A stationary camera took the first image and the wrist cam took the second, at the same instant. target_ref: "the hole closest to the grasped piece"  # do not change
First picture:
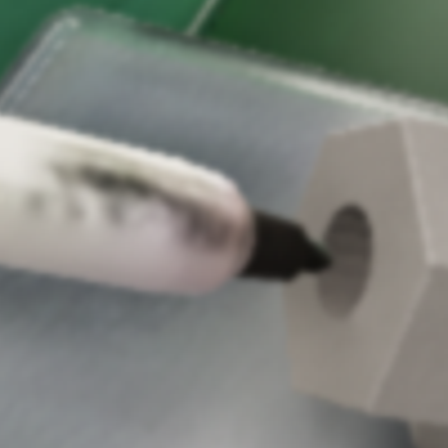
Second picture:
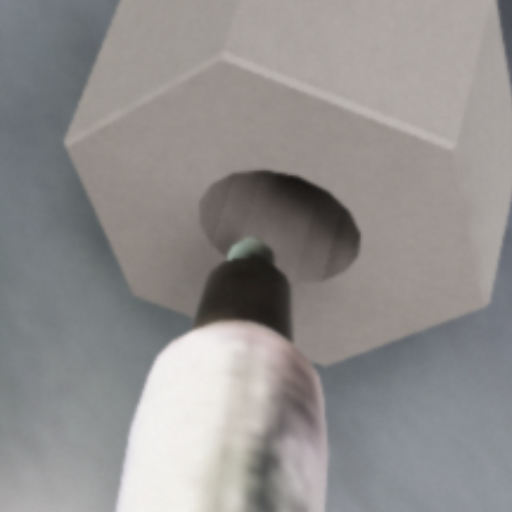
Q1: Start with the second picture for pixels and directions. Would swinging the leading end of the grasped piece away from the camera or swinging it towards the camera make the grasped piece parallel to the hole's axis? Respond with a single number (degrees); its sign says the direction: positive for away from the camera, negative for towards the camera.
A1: -12
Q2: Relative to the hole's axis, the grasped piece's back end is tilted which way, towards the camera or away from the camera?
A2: towards
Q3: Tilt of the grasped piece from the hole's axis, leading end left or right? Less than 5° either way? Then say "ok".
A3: left
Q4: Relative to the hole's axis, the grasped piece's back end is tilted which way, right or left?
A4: right
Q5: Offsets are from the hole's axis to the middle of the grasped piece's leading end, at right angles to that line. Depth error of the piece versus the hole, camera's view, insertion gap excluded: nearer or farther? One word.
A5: farther
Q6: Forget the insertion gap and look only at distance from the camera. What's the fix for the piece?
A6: Move it toward the camera.
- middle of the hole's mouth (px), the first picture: (343, 261)
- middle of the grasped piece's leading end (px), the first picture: (328, 260)
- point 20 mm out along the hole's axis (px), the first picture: (197, 236)
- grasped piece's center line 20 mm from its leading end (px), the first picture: (201, 233)
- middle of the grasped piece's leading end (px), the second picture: (253, 244)
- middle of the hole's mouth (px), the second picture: (279, 229)
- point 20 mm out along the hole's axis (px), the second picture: (226, 404)
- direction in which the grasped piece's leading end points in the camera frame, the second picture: [0.05, -0.74, 0.67]
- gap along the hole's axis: 1 mm
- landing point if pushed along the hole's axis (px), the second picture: (254, 239)
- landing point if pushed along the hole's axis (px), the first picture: (332, 260)
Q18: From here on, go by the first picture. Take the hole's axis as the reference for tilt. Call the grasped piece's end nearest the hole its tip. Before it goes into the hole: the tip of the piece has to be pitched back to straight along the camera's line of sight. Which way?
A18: Toward the lens
